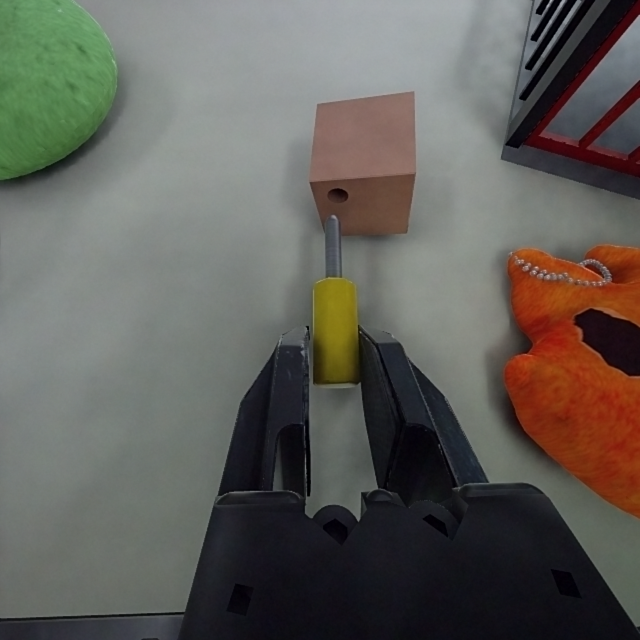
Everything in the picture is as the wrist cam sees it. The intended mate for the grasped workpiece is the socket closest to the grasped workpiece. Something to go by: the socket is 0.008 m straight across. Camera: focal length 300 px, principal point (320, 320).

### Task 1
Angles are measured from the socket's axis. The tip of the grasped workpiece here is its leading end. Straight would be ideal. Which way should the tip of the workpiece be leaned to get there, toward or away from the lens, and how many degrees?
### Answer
Toward the lens, 2°
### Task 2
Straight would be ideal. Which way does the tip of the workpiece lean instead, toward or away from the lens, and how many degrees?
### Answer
Away from the lens, 2°
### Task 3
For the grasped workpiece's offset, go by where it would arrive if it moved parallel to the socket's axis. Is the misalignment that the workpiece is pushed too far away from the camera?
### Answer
Yes
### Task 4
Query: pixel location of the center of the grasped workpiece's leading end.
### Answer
(332, 217)
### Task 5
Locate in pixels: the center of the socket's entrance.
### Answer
(337, 195)
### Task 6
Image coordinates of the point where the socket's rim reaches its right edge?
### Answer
(348, 196)
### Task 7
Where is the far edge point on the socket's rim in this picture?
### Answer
(337, 203)
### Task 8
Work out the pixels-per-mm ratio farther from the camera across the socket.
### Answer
1.9
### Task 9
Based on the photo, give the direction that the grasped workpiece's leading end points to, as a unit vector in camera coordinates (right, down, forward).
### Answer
[0.00, -0.95, 0.32]
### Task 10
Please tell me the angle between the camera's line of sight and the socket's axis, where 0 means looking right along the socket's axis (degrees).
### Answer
50 deg
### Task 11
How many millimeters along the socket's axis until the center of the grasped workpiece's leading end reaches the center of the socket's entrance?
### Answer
7.5 mm
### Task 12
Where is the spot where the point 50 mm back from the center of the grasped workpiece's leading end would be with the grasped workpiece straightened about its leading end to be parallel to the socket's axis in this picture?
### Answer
(322, 348)
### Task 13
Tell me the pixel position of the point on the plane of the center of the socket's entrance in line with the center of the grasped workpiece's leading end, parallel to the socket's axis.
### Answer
(333, 201)
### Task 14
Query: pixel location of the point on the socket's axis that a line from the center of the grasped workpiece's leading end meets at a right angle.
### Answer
(336, 212)
